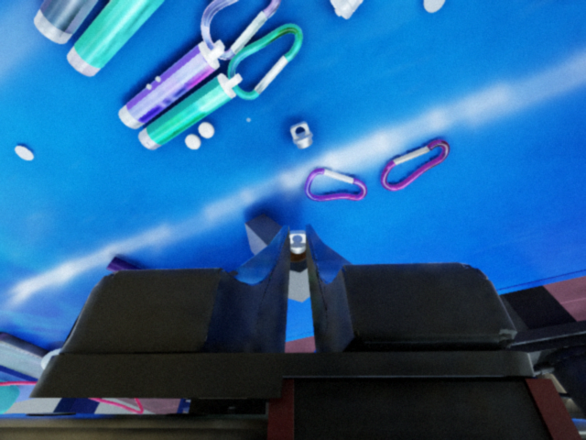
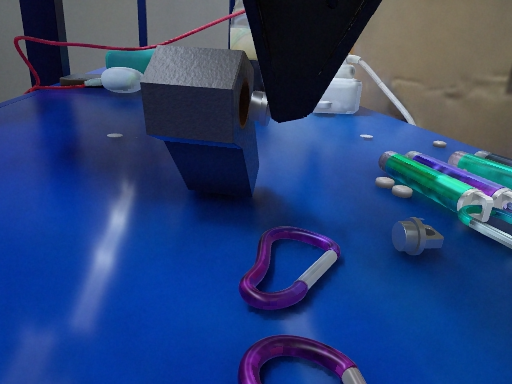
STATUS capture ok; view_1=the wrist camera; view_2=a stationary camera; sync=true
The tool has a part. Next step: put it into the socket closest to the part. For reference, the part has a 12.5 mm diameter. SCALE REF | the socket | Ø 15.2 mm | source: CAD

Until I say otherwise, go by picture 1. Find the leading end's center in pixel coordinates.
[297, 249]
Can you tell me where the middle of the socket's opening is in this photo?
[295, 252]
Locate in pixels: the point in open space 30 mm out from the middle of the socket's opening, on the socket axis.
[293, 215]
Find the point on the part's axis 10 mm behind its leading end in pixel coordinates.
[297, 236]
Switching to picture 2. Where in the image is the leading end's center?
[251, 105]
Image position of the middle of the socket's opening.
[244, 103]
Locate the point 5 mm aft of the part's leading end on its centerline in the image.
[266, 107]
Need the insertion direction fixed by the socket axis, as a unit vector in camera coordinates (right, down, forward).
[-0.98, -0.12, 0.16]
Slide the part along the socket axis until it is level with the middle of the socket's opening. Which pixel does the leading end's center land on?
[243, 104]
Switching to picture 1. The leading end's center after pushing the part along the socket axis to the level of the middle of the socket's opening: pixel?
[298, 252]
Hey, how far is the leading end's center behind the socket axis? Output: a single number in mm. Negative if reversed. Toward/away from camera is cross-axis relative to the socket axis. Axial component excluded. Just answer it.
0.0
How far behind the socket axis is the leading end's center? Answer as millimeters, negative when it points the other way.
0.0
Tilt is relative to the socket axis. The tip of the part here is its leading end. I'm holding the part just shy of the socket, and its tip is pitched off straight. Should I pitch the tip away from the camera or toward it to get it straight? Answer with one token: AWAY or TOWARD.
AWAY
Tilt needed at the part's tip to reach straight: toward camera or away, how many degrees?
Away, 4.8°
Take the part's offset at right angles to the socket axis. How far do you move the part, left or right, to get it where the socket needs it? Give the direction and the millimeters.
1.7 mm left
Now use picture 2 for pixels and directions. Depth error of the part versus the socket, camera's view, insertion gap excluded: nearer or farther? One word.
nearer
